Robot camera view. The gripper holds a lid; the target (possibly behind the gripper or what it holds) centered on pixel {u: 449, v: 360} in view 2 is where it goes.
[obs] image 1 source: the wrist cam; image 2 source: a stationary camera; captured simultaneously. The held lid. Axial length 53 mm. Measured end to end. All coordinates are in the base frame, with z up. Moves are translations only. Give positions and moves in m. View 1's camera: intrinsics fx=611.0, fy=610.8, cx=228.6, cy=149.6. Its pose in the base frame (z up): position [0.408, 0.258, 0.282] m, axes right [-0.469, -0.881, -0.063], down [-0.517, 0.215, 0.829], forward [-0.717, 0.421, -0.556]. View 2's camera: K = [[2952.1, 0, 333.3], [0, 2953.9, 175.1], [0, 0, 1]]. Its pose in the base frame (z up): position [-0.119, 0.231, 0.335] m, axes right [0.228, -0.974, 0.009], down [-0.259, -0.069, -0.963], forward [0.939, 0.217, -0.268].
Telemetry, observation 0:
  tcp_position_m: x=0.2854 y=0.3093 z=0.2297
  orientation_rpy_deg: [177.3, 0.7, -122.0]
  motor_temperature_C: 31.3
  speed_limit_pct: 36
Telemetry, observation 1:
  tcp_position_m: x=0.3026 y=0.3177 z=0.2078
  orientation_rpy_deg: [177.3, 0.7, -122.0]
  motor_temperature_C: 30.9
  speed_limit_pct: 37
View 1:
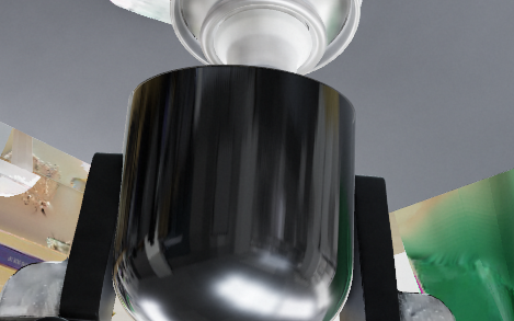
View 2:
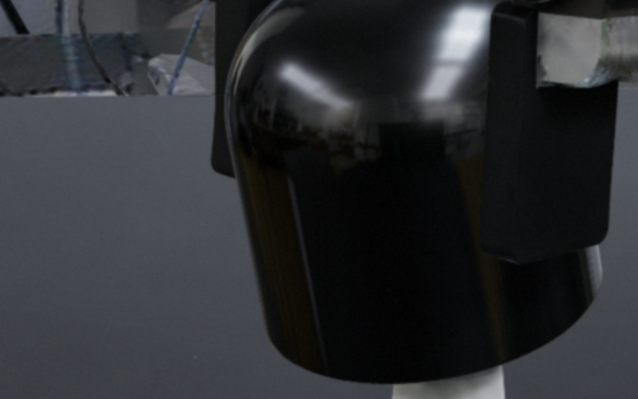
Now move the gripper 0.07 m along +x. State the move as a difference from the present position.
x=0.0700 y=0.0000 z=0.0000
